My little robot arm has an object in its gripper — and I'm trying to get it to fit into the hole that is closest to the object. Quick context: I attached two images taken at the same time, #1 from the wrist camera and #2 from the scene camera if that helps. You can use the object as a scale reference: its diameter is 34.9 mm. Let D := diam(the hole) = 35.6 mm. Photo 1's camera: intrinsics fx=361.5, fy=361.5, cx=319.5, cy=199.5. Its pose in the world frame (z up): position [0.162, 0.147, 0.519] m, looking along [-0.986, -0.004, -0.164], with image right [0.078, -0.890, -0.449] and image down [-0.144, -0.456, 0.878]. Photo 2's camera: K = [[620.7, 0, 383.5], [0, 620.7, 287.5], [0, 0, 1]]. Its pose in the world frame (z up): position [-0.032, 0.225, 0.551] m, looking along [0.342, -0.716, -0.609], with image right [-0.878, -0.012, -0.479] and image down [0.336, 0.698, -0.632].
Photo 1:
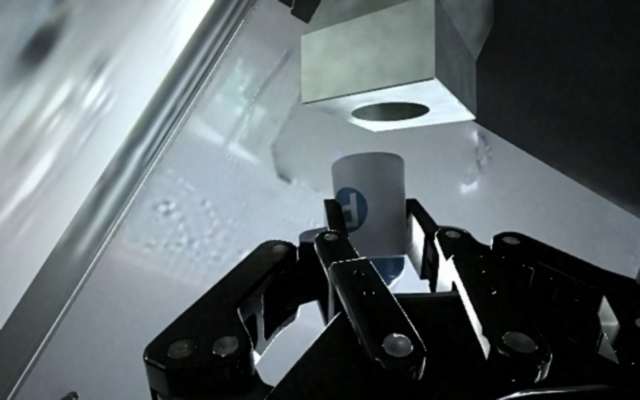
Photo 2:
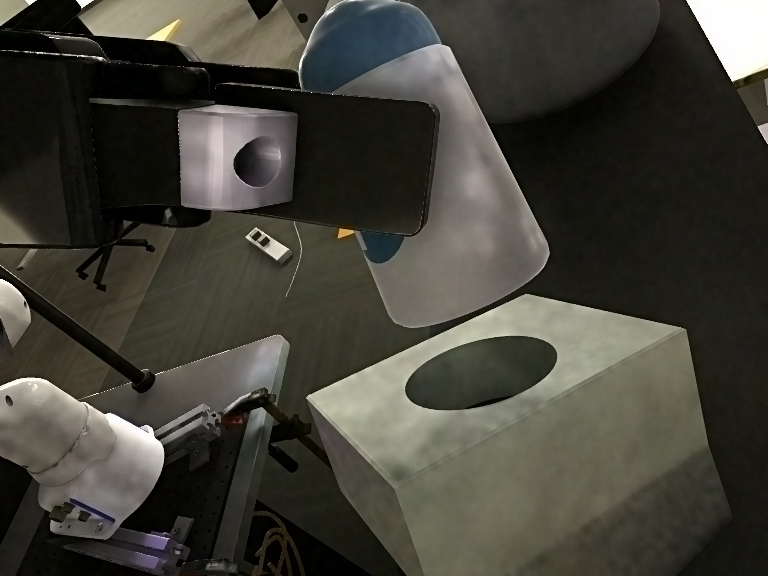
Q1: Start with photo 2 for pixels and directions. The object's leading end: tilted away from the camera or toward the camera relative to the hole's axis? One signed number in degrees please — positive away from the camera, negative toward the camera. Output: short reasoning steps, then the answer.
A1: If it were straight, the object would be seen about 73° from end-on
It's seen about 76° from end-on
Its rear end leans 76 - 73 = 3° away from the camera, so its leading end points toward the camera
Answer: -3
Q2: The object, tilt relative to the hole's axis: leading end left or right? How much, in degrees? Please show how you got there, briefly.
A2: Leading end at [472, 291]
50 mm back along its center line: [366, 59]
If it were straight, that would be at [401, 42]
The difference has a component of 38.5 px left
At about 5.37 px/mm, that's 38.5 / 5.37 = 7.2 mm
Its rear end leans asin(7.2 / 50) = 8° that way, so its leading end points right
Answer: right, 8°
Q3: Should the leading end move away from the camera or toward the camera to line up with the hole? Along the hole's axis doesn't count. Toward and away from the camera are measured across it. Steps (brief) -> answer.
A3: Photo 2: leading end at [472, 291], hole at [479, 369]
Photo 1: leading end at [367, 161], hole at [389, 112]
Let g be the gap along the axis, d the offset away from photo 2's camera, and s the offset to the right in photo 2
s ≈ 3.2 mm
In photo 2 it looks 15.6 mm out along the axis: 0.91 g + 0.41 d = 15.6
In photo 1 it looks -10.8 mm across the axis (right is positive): 1.0 d - 0.07 s = -10.8
Solving: g = 21.9 mm, d = -10.6 mm
Answer: away
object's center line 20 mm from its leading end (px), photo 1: [369, 202]
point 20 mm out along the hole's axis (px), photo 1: [389, 155]
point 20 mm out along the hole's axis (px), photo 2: [455, 289]
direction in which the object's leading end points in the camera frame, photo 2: [0.43, 0.89, 0.18]
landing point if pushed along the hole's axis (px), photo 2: [498, 385]
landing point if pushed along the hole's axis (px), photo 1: [366, 115]
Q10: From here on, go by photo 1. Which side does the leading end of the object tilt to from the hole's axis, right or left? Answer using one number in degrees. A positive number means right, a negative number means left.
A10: -4
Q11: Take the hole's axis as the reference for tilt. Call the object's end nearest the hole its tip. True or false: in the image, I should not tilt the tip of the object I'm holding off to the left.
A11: True
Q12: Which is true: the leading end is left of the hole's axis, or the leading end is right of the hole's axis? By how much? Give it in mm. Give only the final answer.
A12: left, 10.7 mm
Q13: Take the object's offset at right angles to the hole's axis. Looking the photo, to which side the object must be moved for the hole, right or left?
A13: Right
